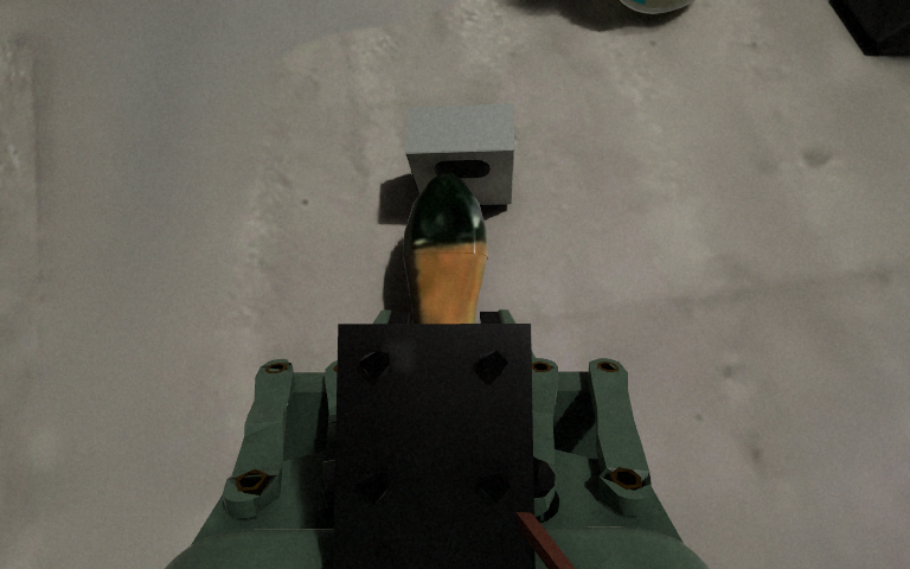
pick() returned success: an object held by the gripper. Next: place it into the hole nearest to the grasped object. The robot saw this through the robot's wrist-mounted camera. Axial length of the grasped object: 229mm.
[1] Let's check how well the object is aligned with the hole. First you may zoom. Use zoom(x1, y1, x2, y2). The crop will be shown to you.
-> zoom(320, 120, 570, 370)
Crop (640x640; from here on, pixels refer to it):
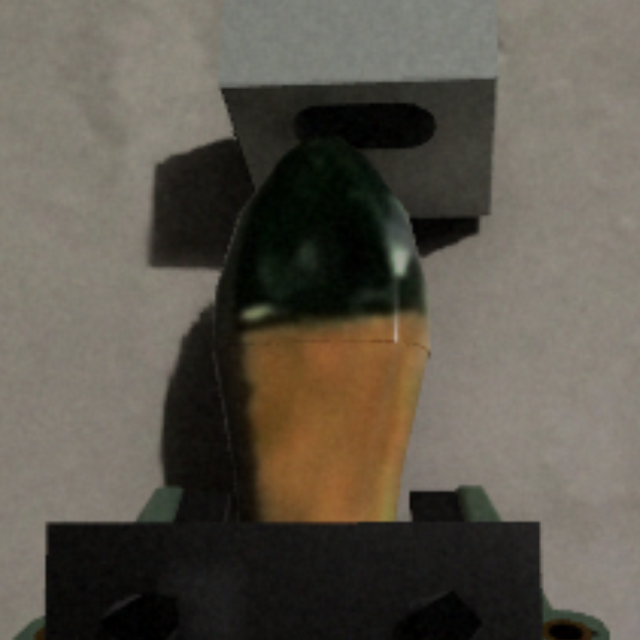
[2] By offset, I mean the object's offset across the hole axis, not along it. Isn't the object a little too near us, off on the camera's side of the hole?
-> No
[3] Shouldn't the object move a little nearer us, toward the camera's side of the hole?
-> Yes
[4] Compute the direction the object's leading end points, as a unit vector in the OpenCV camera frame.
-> [0.02, -0.97, 0.25]
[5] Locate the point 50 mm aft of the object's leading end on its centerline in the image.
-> (319, 404)
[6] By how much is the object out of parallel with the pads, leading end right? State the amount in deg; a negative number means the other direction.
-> 1
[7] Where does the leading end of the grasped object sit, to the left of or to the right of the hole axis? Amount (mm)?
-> Left, 6.9 mm
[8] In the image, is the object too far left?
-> Yes
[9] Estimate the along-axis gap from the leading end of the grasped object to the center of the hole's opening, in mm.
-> 1.2 mm
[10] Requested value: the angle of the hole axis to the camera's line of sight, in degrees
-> 58°
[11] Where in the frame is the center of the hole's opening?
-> (363, 127)
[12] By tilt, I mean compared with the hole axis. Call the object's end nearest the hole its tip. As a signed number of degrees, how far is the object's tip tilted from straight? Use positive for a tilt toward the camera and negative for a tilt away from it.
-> +3°
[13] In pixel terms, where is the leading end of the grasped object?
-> (325, 137)
